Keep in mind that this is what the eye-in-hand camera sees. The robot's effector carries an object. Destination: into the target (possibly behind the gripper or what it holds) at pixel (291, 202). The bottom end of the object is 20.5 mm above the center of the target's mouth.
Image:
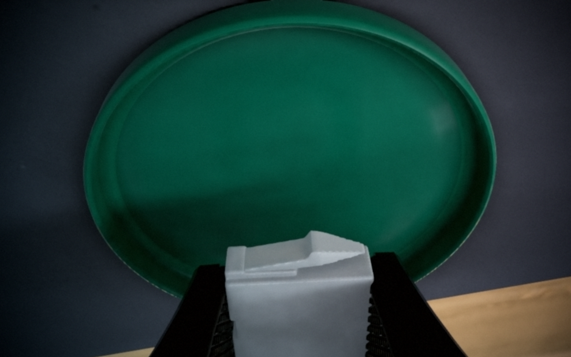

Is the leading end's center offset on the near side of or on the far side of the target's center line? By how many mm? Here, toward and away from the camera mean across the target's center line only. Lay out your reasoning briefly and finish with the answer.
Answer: Leading end at (300, 292), target at (291, 202)
Gap along the axis ≈ 20.5 mm
Pushed straight in, it lands at (294, 216)
Its miss has a component of 13.8 px to the far side
Scale that way ≈ 3.19 px/mm
Offset = 13.8 / 3.19 = 4.3 mm
So: far side, 4.3 mm
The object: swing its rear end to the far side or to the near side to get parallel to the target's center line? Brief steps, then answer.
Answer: Leading end at (300, 292)
10 mm back along its center line: (301, 329)
If it were straight, that would be at (303, 336)
The difference has a component of 6.1 px to the near side
At about 3.04 px/mm, that's 6.1 / 3.04 = 2.0 mm
Its rear end leans asin(2.0 / 10) = 12° that way, so its leading end points to the far side
So: far side
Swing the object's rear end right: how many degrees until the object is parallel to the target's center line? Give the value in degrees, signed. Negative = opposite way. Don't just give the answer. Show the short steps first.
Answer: Leading end at (300, 292)
10 mm back along its center line: (301, 329)
If it were straight, that would be at (303, 336)
The difference has a component of 1.0 px left
At about 5.45 px/mm, that's 1.0 / 5.45 = 0.2 mm
Its rear end leans asin(0.2 / 10) = 1° that way, so its leading end points right
So: 1
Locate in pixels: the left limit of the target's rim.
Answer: (97, 216)
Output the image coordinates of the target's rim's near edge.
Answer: (278, 26)
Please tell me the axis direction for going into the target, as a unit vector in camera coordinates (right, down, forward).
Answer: [-0.04, -0.69, 0.73]
